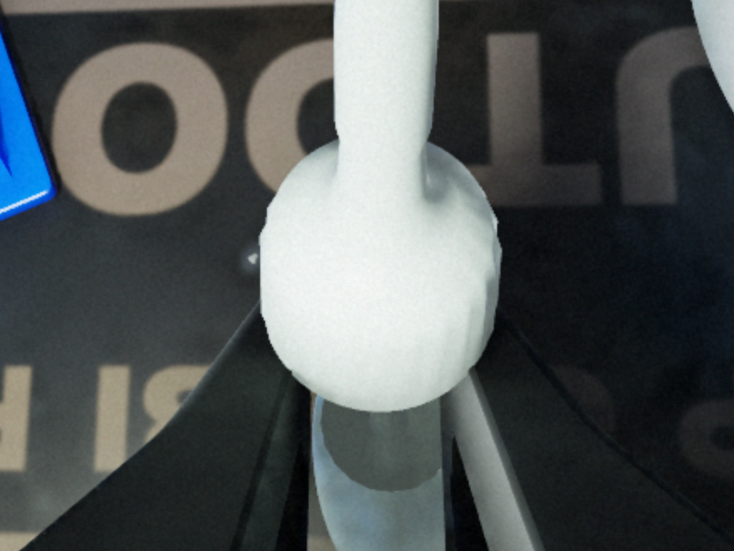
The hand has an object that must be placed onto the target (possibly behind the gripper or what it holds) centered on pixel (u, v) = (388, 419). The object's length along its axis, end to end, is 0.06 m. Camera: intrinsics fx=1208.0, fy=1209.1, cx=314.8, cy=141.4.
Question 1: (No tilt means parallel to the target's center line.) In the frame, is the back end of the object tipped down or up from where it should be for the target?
up
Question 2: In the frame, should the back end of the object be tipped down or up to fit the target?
down
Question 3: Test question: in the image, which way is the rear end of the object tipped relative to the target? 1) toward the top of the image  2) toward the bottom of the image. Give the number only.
1
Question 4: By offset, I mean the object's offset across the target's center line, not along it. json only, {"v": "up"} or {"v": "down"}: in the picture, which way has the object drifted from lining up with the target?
{"v": "up"}
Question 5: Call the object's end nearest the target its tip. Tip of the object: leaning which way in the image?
Left
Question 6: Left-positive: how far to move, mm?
1 mm
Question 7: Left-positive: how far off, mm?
-1 mm
